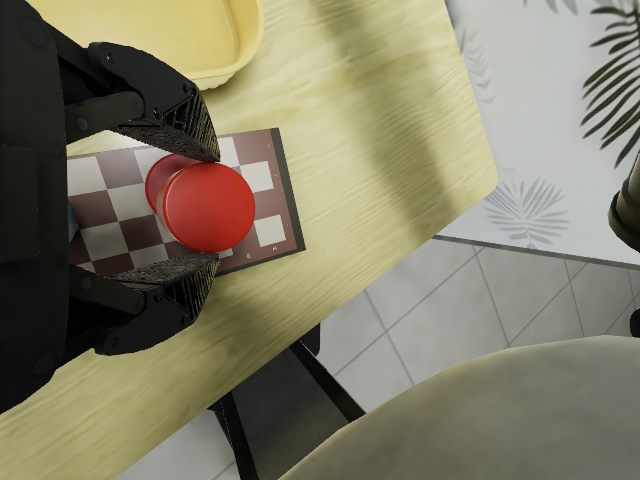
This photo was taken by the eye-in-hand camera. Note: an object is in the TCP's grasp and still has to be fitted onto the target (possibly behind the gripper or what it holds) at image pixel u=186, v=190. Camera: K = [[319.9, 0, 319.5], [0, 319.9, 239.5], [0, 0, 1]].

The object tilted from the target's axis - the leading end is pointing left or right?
left
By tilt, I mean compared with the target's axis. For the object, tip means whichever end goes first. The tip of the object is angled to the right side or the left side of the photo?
It is angled to the left side.
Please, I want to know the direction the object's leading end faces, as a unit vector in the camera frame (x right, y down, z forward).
[-0.54, -0.10, 0.84]
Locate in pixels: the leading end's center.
x=199, y=207
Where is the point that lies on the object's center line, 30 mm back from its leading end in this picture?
x=210, y=207
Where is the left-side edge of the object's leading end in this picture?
x=156, y=207
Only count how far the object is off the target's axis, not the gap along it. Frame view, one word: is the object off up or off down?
down
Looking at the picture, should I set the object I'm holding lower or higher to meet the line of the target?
higher
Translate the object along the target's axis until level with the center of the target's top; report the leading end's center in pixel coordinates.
x=197, y=206
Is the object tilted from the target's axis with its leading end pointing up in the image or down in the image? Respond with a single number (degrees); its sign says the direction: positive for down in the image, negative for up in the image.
0.4
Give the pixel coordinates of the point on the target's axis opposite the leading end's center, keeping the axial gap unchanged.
x=188, y=189
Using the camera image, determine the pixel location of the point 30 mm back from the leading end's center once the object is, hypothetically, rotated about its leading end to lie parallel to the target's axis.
x=203, y=208
